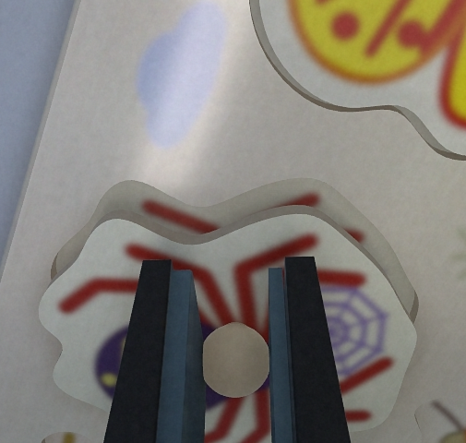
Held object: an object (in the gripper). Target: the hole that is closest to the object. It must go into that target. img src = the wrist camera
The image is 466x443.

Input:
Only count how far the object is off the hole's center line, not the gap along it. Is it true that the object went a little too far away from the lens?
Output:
Yes

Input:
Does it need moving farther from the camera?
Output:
No.

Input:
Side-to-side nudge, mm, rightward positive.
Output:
0.7 mm
